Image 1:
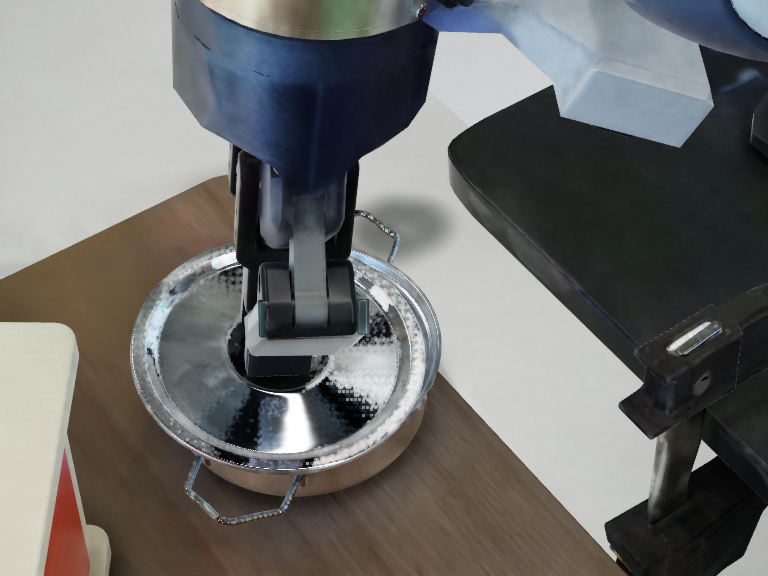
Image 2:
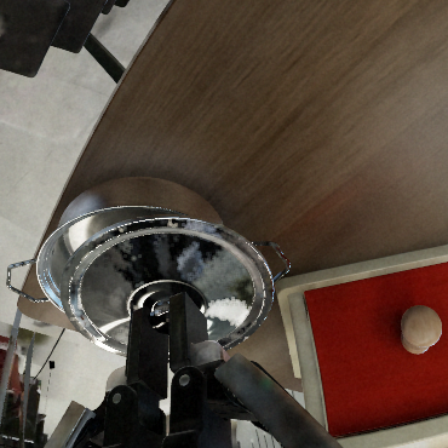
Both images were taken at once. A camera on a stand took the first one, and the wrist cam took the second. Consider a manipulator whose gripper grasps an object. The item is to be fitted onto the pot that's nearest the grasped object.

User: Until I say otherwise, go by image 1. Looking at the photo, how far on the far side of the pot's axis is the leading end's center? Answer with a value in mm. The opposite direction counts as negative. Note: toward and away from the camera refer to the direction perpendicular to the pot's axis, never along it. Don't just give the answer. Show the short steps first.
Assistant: Image 1: leading end at (278, 355), pot at (296, 345)
Image 2: leading end at (167, 301), pot at (138, 285)
Let g be the gap along the axis, d the offset away from image 1's camera, and s the offset to the right in image 1
s ≈ -6.3 mm
In image 1 it looks -2.6 mm out along the axis: 0.66 g + 0.75 d = -2.6
In image 2 it looks 13.5 mm across the axis (right is positive): -0.81 d - 0.59 s = 13.5
Solving: g = 9.8 mm, d = -12.1 mm
So: -12.1
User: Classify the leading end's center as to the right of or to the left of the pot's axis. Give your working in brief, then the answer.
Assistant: Leading end at (278, 355), pot at (296, 345)
Gap along the axis ≈ 9.9 mm
Pushed straight on, it lands at (280, 374)
Its miss has a component of 18.7 px to the left
Scale that way ≈ 2.96 px/mm
Offset = 18.7 / 2.96 = 6.3 mm
So: left
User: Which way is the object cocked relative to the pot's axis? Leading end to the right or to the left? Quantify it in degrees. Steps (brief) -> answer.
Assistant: Leading end at (278, 355)
10 mm back along its center line: (279, 336)
If it were straight, that would be at (276, 335)
The difference has a component of 3.1 px to the right
At about 3.04 px/mm, that's 3.1 / 3.04 = 1.0 mm
Its back end leans asin(1.0 / 10) = 6° that way, so its leading end points to the left
So: 6 degrees left
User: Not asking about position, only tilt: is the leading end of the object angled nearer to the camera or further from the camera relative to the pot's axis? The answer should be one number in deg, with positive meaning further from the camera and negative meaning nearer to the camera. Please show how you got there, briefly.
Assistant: If it were straight, the object would be seen about 41° from end-on
It's seen about 37° from end-on
Its back end leans 41 - 37 = 4° nearer to the camera, so its leading end points further from the camera
So: +4
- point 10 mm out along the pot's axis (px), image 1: (294, 326)
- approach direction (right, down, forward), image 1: [0.03, 0.68, 0.74]
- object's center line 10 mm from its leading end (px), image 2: (167, 318)
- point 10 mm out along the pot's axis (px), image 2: (137, 302)
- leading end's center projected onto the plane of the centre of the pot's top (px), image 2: (167, 284)
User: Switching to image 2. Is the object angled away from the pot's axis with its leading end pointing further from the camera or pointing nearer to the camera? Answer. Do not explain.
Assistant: further
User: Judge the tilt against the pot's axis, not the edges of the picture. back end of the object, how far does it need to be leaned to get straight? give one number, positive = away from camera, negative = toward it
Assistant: +7°
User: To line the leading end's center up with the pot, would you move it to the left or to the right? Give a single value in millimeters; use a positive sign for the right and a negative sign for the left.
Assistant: -13.5
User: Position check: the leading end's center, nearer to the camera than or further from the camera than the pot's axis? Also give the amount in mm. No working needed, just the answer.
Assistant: 1.3 mm nearer
